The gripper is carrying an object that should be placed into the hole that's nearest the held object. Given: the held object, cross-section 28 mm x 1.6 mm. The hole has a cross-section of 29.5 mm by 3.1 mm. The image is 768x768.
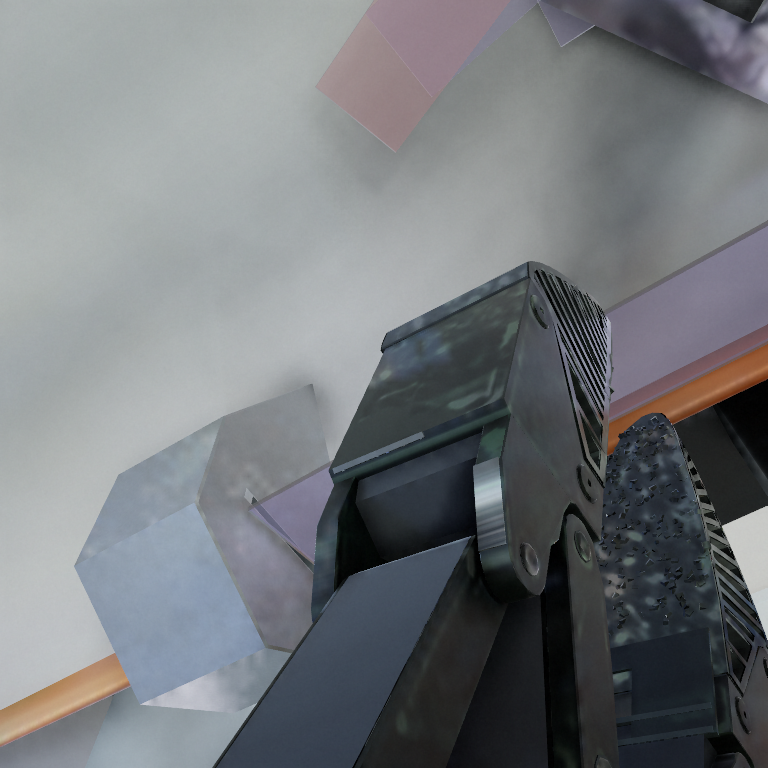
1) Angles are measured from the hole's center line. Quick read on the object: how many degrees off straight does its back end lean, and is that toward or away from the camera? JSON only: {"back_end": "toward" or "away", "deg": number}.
{"back_end": "toward", "deg": 3}
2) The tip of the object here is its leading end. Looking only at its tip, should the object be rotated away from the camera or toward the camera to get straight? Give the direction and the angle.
Toward the camera, 3°
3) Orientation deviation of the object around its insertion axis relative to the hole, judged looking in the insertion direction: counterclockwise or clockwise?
counterclockwise
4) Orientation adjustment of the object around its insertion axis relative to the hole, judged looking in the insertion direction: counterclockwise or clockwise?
clockwise
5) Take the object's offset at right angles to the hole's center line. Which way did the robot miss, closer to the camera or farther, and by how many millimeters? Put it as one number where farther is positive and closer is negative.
-4 mm
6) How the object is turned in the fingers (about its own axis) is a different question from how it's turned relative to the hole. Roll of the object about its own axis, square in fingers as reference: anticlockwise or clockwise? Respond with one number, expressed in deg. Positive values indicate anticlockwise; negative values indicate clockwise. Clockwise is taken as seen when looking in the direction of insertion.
14
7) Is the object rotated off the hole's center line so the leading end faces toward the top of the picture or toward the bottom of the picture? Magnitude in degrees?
1° down
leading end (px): (284, 538)
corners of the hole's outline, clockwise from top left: (253, 496), (318, 570), (318, 578), (251, 503)
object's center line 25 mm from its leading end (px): (364, 496)
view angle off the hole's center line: 63°
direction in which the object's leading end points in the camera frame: [-0.82, 0.47, 0.32]
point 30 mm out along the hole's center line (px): (384, 489)
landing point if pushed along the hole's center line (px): (279, 541)
